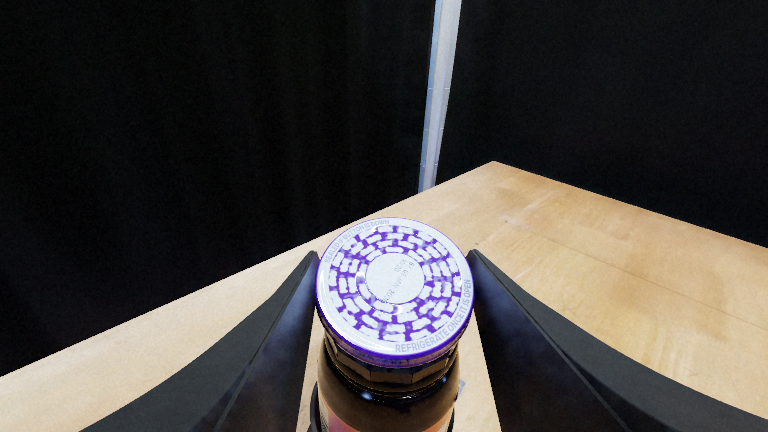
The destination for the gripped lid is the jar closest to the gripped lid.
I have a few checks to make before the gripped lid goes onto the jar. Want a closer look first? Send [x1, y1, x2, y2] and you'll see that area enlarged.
[270, 190, 500, 420]
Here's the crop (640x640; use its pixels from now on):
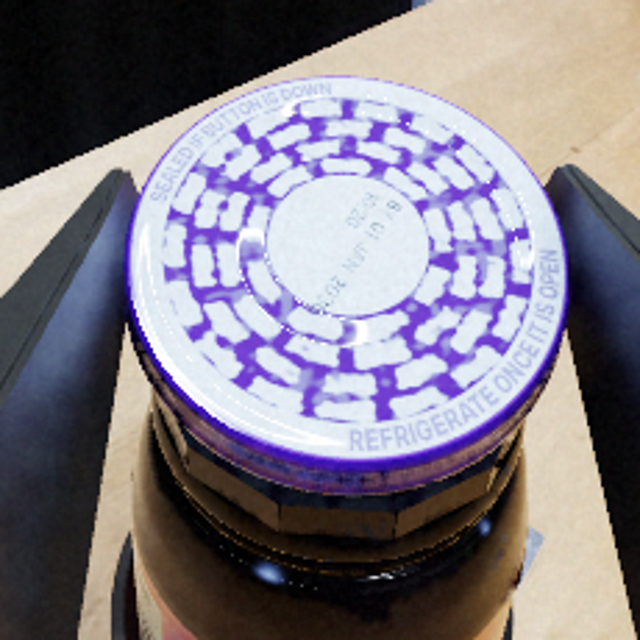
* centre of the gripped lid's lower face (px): (345, 265)
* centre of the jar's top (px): (342, 338)
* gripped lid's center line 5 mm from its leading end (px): (347, 248)
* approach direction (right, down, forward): [-0.05, 0.86, 0.51]
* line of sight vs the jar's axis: 43°
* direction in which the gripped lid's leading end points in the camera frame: [-0.04, 0.68, 0.74]
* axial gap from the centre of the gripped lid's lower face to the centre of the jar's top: 15 mm
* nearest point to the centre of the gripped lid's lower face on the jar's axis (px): (349, 268)
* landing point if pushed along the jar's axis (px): (338, 336)
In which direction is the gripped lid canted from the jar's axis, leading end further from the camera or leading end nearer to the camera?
further
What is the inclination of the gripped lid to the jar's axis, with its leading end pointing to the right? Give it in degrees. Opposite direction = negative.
-1
